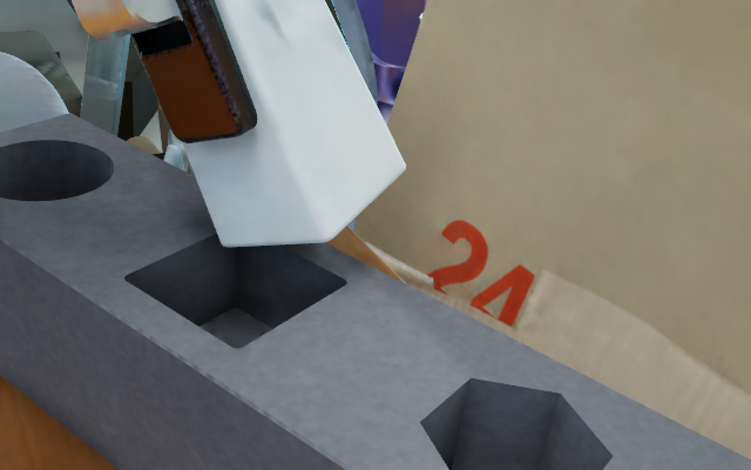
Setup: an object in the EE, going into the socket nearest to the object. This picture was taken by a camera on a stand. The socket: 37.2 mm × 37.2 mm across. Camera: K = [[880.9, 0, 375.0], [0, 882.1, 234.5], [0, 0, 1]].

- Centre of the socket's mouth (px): [238, 280]
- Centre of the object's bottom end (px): [316, 208]
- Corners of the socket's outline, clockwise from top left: [121, 277], [238, 223], [350, 282], [237, 350]
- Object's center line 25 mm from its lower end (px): [274, 115]
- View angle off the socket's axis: 56.4°
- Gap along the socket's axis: 12.0 mm
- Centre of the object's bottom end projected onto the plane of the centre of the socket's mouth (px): [312, 250]
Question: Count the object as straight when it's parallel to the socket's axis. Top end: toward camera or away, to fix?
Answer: toward
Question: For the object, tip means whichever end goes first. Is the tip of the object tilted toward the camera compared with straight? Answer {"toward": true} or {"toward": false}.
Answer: {"toward": true}
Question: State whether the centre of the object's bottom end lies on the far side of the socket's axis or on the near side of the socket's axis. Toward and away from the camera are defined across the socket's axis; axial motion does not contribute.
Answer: Far side
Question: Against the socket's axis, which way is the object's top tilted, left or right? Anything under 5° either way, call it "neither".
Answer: Left
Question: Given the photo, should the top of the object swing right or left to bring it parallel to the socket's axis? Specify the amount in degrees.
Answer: 26.5° right
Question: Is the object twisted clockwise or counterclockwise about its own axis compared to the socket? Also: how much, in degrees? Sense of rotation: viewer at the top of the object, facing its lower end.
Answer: 4.6° counterclockwise
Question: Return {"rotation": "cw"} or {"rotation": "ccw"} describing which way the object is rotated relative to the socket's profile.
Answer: {"rotation": "ccw"}
